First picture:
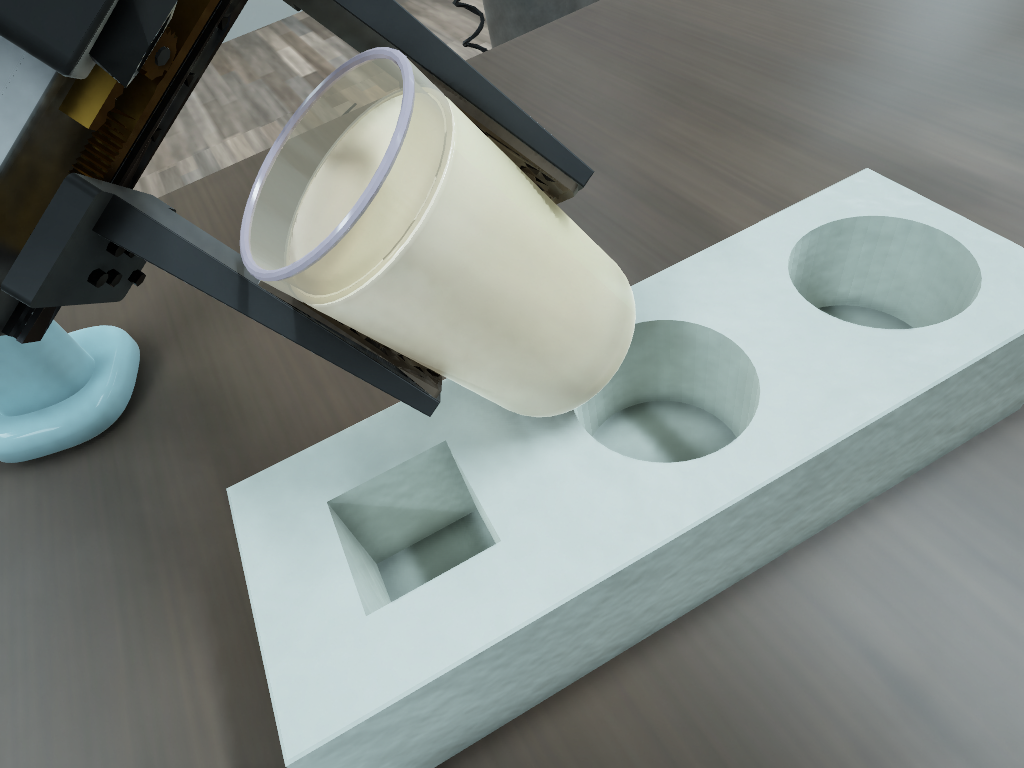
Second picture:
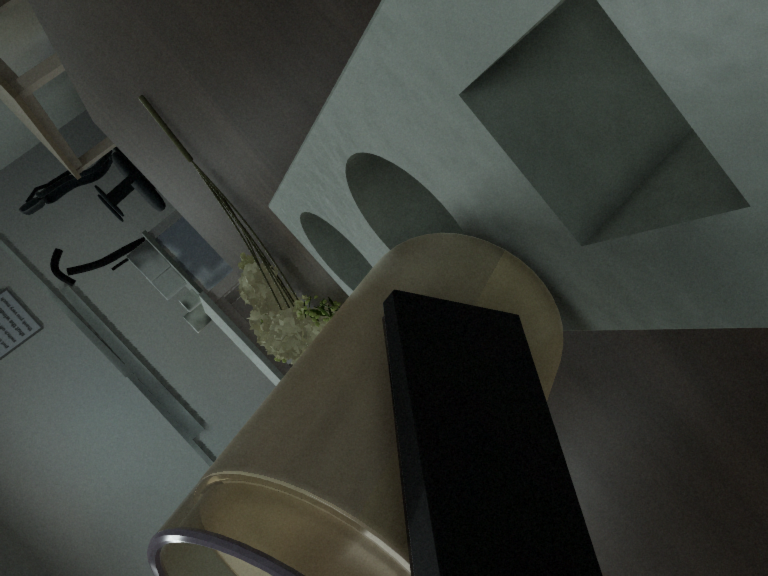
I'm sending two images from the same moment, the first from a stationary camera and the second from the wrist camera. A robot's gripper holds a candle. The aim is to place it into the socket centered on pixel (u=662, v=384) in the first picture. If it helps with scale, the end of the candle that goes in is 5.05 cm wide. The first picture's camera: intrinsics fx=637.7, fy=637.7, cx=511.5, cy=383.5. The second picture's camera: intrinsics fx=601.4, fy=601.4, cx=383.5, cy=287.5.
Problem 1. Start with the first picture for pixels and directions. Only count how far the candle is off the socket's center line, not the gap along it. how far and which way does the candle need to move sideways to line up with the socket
27.0 mm right
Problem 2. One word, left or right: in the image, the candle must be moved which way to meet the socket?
right
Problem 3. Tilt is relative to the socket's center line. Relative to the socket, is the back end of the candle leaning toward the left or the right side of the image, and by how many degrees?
Toward the left side, 27 degrees
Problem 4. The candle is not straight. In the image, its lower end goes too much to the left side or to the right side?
right
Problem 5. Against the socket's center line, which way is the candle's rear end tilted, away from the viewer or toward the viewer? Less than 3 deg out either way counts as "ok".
toward
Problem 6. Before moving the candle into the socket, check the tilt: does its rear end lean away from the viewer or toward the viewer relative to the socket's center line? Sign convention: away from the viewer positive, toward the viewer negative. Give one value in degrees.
-13
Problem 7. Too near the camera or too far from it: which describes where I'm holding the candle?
Too far from it.
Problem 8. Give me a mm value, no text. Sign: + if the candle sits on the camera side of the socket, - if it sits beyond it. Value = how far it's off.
-11.9
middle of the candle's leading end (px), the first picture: (559, 336)
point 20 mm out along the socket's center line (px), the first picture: (661, 335)
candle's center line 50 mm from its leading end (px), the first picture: (437, 248)
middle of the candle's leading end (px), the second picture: (463, 315)
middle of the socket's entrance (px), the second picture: (410, 228)
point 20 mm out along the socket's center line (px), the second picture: (360, 276)
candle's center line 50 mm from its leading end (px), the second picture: (376, 472)
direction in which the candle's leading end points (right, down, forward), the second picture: [0.43, -0.57, 0.70]
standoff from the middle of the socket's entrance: 11.7 mm
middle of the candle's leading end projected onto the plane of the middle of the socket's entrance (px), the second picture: (493, 284)
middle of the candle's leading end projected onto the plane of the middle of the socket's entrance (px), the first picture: (564, 363)
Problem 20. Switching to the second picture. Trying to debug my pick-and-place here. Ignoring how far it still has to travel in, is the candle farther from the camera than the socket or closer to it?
Closer
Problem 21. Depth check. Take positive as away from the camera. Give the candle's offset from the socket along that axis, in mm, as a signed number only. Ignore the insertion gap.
-13.5
